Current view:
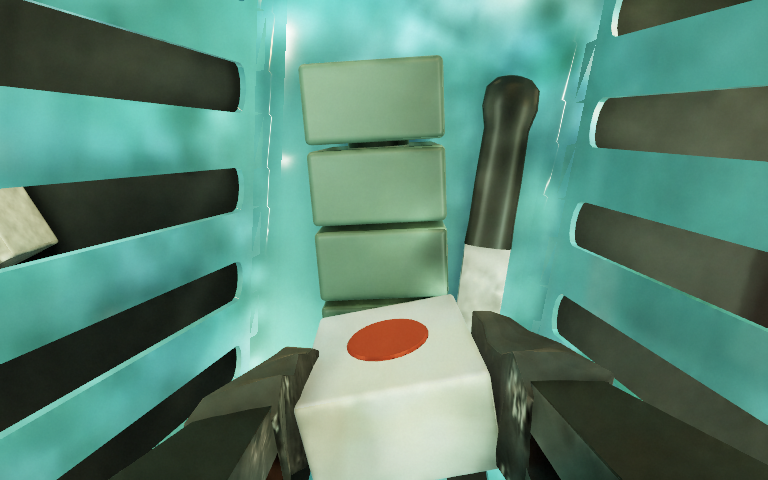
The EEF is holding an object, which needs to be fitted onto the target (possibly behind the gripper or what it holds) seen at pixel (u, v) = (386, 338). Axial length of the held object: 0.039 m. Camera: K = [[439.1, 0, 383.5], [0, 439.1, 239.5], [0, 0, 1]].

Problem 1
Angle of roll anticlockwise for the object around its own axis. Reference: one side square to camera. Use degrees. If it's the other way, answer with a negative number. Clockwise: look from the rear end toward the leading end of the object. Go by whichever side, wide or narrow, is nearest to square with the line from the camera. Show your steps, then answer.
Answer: Across its leading end, its midline runs from (328, 351) to (458, 327)
Square to the camera, that would run from (326, 345) to (459, 334)
So it's rolled about 7° anticlockwise
=> 7
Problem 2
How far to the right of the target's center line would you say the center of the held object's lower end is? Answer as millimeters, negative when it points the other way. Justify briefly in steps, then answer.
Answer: Leading end at (393, 339), target at (386, 338)
Gap along the axis ≈ 6.7 mm
Pushed straight on, it lands at (393, 328)
Its miss has a component of 6.6 px to the right
Scale that way ≈ 3.57 px/mm
Offset = 6.6 / 3.57 = 1.8 mm
=> 1.8
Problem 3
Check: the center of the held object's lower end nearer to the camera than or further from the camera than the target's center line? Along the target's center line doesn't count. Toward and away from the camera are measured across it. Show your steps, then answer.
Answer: Leading end at (393, 339), target at (386, 338)
Gap along the axis ≈ 6.7 mm
Pushed straight on, it lands at (393, 328)
Its miss has a component of 10.1 px nearer to the camera
Scale that way ≈ 3.28 px/mm
Offset = 10.1 / 3.28 = 3.1 mm
=> Nearer
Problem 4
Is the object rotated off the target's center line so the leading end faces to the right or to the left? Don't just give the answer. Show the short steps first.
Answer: Leading end at (393, 339)
30 mm back along its center line: (398, 409)
If it were straight, that would be at (390, 409)
The difference has a component of 7.9 px to the right
At about 5.04 px/mm, that's 7.9 / 5.04 = 1.6 mm
Its rear end leans asin(1.6 / 30) = 3° that way, so its leading end points to the left
=> Left
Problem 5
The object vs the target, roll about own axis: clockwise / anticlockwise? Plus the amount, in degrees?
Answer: Anticlockwise, 8 degrees
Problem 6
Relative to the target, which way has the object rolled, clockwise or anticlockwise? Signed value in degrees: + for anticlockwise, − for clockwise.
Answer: 8
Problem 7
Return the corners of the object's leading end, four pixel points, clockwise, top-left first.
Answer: (319, 317), (452, 292), (464, 361), (336, 385)
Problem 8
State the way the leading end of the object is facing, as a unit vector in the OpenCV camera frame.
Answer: [-0.02, -0.24, 0.97]
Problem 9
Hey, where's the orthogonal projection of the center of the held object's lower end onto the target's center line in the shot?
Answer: (385, 350)
